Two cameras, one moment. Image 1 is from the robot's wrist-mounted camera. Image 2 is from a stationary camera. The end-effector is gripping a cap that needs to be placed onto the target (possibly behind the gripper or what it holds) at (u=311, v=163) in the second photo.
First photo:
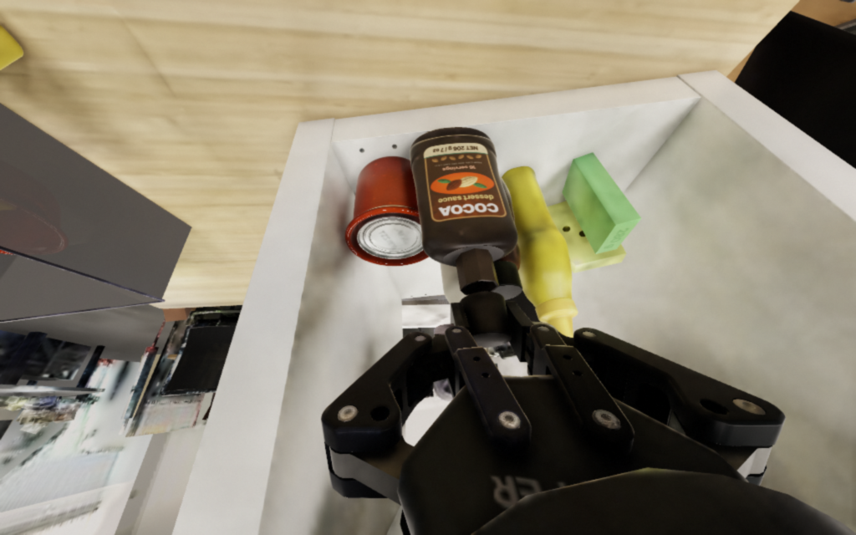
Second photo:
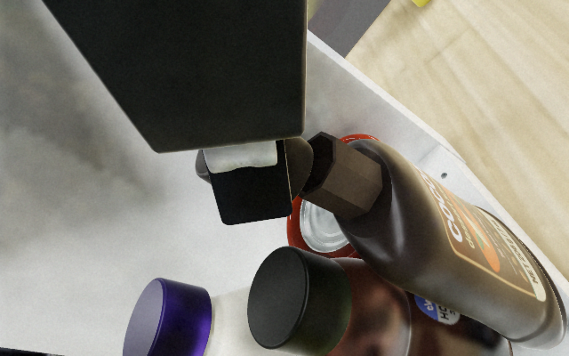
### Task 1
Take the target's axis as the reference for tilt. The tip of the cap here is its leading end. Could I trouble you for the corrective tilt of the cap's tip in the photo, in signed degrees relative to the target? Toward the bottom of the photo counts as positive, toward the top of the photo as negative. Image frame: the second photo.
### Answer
-7.2°

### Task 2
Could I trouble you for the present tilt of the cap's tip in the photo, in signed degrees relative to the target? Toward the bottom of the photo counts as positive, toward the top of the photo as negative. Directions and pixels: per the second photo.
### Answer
+7.2°

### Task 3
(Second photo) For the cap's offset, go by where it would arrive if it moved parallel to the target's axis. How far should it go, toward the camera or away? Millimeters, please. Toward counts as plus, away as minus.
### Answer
+3.3 mm

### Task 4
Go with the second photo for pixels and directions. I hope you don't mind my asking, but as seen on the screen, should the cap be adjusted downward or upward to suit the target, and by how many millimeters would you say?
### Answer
Upward, 9.0 mm

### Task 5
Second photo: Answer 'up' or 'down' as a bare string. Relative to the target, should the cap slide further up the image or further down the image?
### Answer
up

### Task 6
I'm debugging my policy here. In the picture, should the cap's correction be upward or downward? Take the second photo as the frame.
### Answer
Upward
